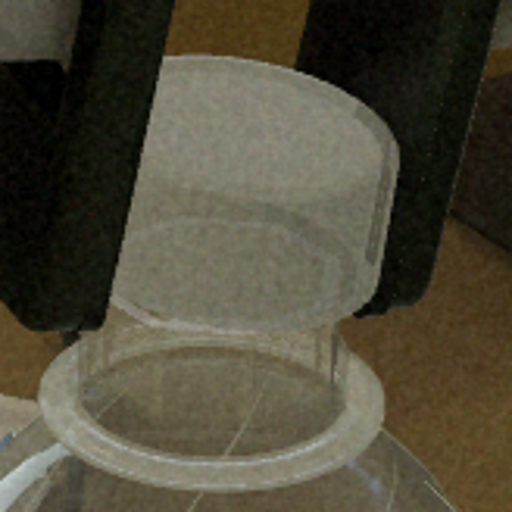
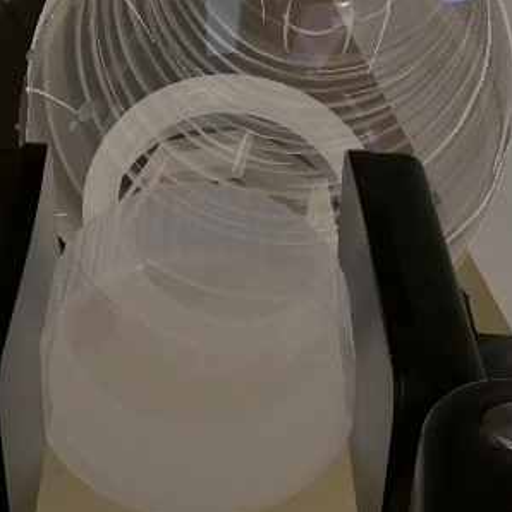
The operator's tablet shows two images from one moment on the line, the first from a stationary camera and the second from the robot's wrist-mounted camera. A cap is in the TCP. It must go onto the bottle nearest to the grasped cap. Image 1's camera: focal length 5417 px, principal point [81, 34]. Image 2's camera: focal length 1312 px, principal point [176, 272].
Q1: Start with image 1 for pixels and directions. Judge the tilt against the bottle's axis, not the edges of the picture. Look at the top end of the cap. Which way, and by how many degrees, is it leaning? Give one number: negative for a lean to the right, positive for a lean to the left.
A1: -8°
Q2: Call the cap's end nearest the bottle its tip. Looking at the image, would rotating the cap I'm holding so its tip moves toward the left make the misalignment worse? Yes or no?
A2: Yes
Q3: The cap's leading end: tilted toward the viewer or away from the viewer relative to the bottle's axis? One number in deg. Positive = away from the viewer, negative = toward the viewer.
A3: 0
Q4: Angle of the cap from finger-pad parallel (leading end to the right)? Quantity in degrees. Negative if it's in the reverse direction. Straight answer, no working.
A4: 1
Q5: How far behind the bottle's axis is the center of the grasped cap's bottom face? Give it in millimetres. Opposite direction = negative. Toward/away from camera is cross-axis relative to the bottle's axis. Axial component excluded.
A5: -3
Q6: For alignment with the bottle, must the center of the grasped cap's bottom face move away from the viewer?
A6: Yes
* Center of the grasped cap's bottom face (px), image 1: [219, 254]
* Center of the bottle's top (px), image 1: [215, 274]
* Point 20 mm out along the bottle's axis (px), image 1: [221, 77]
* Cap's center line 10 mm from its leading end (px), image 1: [237, 156]
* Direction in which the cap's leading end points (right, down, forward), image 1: [-0.15, 0.89, 0.42]
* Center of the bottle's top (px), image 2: [215, 275]
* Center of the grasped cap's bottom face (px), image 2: [198, 317]
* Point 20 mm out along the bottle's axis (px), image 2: [182, 381]
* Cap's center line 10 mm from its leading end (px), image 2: [195, 376]
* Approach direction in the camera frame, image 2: [0.16, -0.44, 0.88]
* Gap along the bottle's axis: 4 mm
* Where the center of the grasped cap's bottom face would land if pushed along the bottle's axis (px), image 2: [203, 300]
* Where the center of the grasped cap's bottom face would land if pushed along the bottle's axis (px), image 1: [218, 290]
